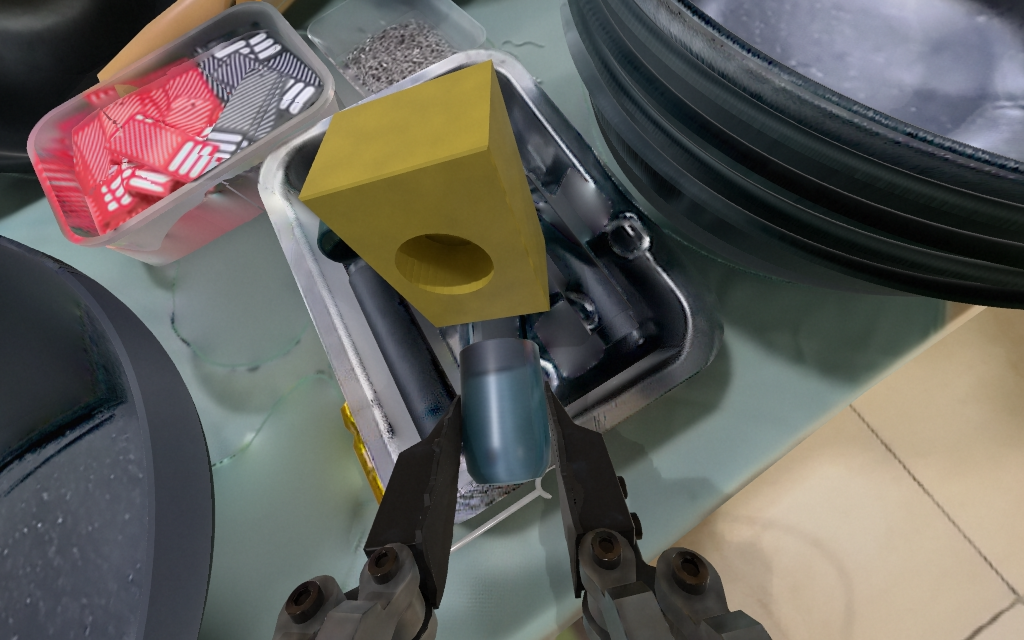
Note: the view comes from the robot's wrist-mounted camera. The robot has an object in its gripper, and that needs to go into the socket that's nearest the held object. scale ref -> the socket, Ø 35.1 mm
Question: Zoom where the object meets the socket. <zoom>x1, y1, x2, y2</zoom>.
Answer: <zoom>240, 120, 690, 570</zoom>
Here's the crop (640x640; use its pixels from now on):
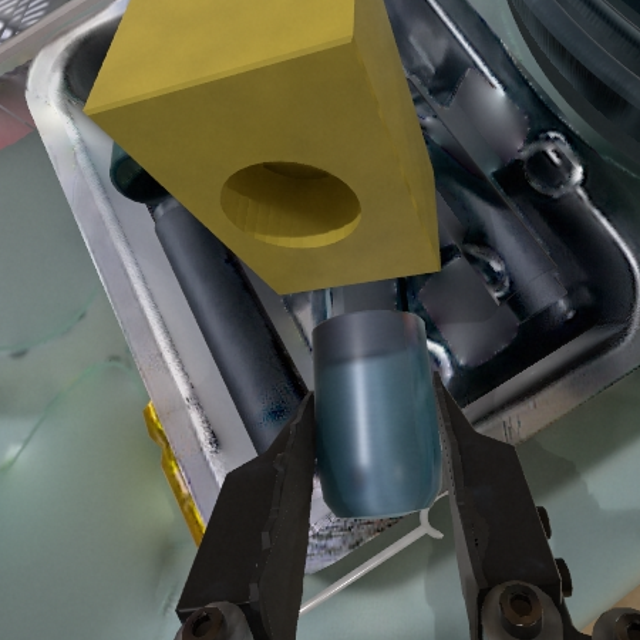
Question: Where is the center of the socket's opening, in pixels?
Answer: (292,210)
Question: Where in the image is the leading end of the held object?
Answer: (368,327)
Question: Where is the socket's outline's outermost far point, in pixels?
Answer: (294,247)
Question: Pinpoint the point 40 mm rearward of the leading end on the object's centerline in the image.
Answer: (382,490)
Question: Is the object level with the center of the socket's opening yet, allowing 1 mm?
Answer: no
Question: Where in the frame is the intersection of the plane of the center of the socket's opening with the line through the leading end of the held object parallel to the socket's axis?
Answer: (369,251)
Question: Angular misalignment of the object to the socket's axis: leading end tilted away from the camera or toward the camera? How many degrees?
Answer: toward, 6°
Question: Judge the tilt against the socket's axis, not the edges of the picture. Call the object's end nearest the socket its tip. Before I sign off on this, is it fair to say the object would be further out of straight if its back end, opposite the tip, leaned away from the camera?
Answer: Yes
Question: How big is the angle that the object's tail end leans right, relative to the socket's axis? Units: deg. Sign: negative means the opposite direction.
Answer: 6
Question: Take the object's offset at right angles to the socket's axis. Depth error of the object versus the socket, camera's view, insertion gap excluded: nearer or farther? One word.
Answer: farther
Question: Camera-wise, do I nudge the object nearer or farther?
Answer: nearer
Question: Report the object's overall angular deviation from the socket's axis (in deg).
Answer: 9°
